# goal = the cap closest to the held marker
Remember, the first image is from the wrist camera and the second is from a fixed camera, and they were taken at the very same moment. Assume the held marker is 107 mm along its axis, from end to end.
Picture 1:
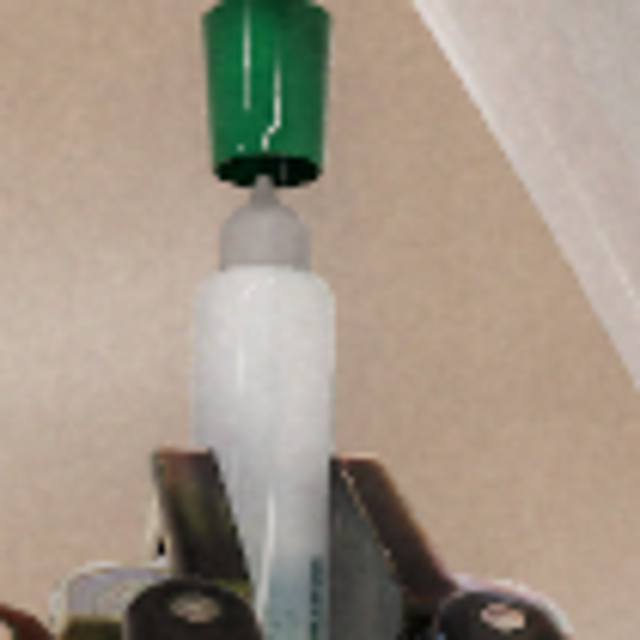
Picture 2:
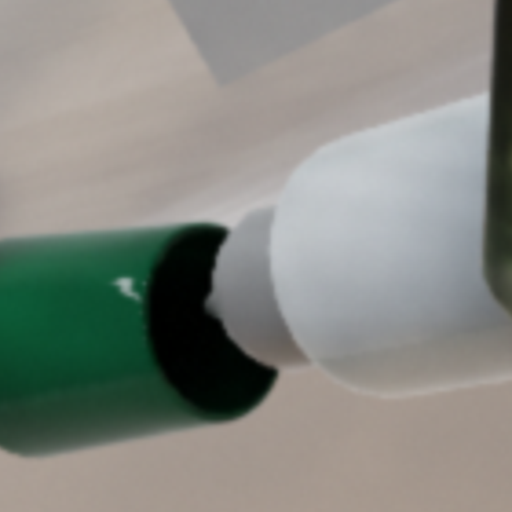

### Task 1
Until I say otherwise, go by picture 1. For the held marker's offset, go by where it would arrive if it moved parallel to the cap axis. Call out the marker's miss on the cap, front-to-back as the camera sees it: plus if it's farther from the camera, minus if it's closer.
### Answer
-2.2 mm
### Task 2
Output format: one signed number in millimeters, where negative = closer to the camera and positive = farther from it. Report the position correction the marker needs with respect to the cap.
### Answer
2.2
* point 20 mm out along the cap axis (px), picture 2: (425, 294)
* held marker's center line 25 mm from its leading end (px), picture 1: (263, 362)
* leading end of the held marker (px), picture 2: (209, 306)
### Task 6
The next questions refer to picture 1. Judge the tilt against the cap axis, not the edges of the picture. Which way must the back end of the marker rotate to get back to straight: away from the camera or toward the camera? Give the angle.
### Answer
Away from the camera, 4.2°
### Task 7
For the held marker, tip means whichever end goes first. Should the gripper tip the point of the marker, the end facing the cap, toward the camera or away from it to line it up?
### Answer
Toward the camera
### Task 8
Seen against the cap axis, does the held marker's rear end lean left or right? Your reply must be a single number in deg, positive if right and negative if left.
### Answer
0.4
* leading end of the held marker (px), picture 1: (263, 175)
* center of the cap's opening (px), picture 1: (267, 171)
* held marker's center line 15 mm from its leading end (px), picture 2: (355, 272)
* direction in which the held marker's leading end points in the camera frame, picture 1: [0.06, -0.97, 0.25]
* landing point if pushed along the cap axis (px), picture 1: (264, 166)
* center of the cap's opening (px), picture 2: (217, 322)
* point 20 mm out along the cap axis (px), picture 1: (266, 320)
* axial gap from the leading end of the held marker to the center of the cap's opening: 1.3 mm
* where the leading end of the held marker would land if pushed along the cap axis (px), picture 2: (196, 308)
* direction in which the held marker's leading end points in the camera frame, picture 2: [-0.75, 0.10, 0.65]
